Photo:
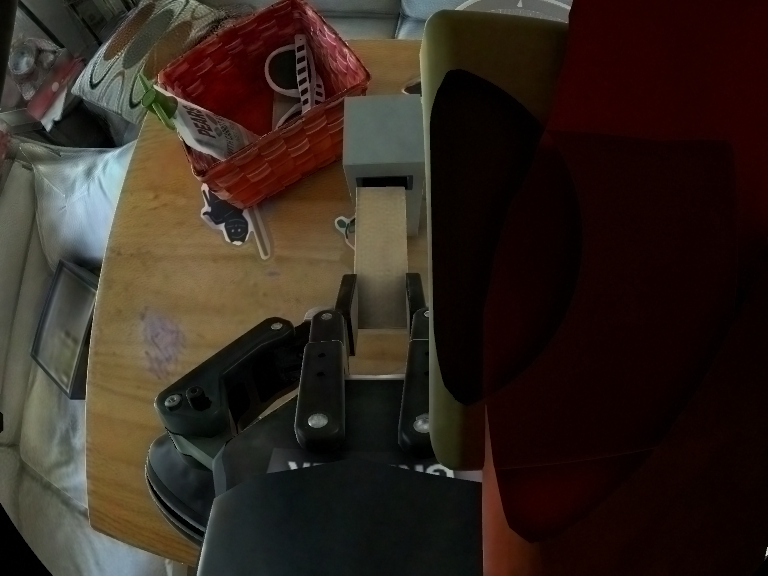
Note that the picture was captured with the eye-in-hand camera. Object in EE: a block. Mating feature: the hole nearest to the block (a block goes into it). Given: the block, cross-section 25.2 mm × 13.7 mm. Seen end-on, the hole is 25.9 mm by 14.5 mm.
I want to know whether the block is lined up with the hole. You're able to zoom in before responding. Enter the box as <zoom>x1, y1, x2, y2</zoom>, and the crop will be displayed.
<zoom>240, 70, 540, 370</zoom>
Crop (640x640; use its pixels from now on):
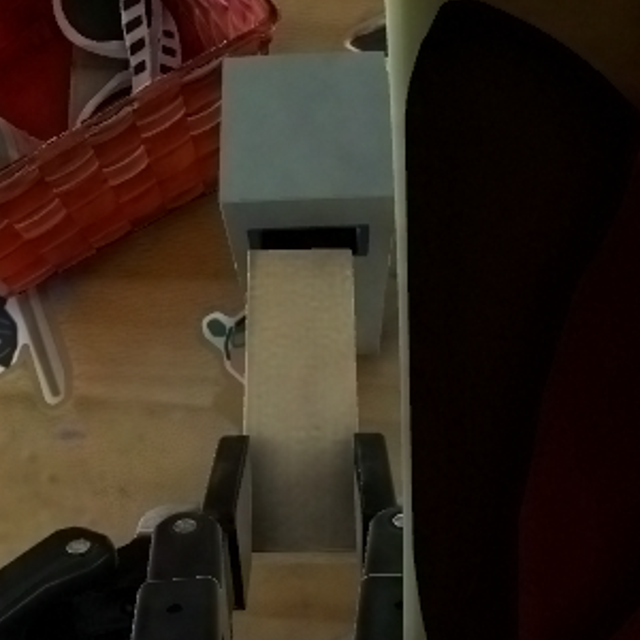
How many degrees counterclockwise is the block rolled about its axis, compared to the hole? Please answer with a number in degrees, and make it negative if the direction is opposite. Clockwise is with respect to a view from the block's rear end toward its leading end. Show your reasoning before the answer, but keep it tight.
Across its leading end, its midline runs from (250, 263) to (351, 262)
Matched to the hole, that would run from (250, 264) to (351, 262)
So it's rolled about 2° clockwise
=> -2
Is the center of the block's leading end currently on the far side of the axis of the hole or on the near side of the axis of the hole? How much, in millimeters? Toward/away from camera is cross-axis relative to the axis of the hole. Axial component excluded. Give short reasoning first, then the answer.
Leading end at (300, 263), hole at (309, 242)
Gap along the axis ≈ 9.1 mm
Pushed straight in, it lands at (299, 231)
Its miss has a component of 11.6 px to the near side
Scale that way ≈ 1.88 px/mm
Offset = 11.6 / 1.88 = 6.2 mm
=> near side, 6.2 mm
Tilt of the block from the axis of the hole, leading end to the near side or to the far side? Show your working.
If it were straight, the block would be seen about 63° from end-on
It's seen about 58° from end-on
Its rear end leans 63 - 58 = 5° to the near side, so its leading end points to the far side
=> far side
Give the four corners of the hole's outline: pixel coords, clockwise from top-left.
(256, 231), (359, 227), (358, 254), (261, 257)
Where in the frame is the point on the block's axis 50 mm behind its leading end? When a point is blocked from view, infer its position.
(301, 453)
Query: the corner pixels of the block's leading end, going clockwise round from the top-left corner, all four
(248, 249), (352, 248), (349, 276), (251, 277)
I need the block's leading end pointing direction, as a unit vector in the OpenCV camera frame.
[-0.01, -0.95, 0.30]
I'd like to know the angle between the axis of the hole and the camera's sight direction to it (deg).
61 deg
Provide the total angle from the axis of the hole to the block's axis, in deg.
4 deg
